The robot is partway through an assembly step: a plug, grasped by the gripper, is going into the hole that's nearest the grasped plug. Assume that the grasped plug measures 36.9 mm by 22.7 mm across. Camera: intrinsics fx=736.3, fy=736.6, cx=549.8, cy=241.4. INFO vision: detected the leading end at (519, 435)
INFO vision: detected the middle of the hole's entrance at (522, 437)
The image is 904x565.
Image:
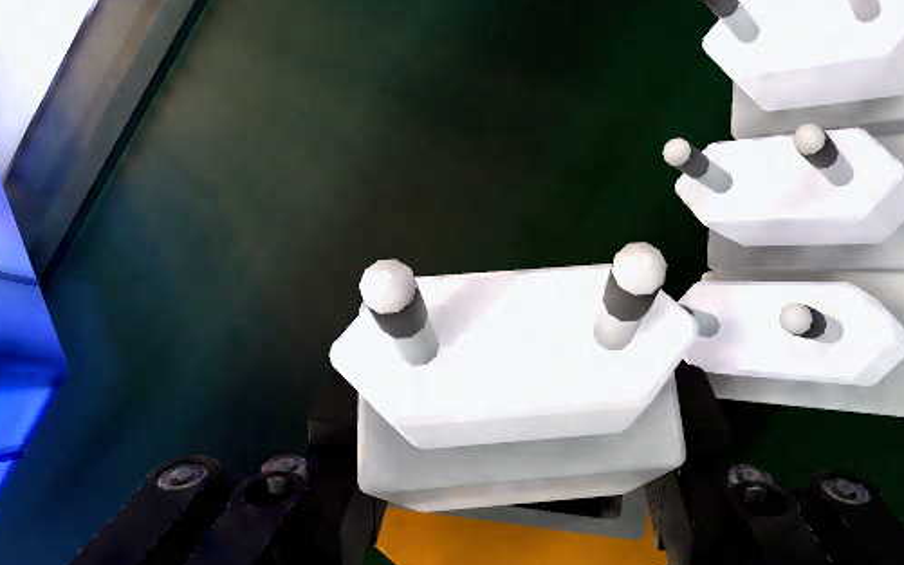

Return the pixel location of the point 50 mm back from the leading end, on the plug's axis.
(518, 375)
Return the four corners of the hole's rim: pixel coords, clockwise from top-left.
(431, 360), (631, 386), (620, 521), (405, 492)
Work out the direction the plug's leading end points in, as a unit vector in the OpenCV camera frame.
[-0.03, 0.38, 0.92]
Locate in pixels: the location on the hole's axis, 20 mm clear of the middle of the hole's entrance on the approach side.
(523, 414)
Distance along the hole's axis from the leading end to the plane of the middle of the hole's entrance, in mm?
Can't tell exactly when looking along the axis: probably 0 to 8 mm. A side view would settle it.
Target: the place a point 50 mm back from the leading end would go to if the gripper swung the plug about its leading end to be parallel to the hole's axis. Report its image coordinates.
(524, 358)
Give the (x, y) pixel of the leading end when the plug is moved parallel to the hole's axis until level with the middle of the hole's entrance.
(519, 439)
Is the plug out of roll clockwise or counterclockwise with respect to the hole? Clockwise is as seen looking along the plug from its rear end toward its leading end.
counterclockwise
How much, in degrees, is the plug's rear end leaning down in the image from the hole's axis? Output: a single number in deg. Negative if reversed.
2
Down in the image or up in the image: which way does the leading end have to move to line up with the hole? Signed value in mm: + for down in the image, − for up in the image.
0
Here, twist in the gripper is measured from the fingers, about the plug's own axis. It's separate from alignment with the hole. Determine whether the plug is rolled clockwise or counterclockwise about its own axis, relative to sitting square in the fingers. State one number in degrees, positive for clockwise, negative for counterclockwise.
-6
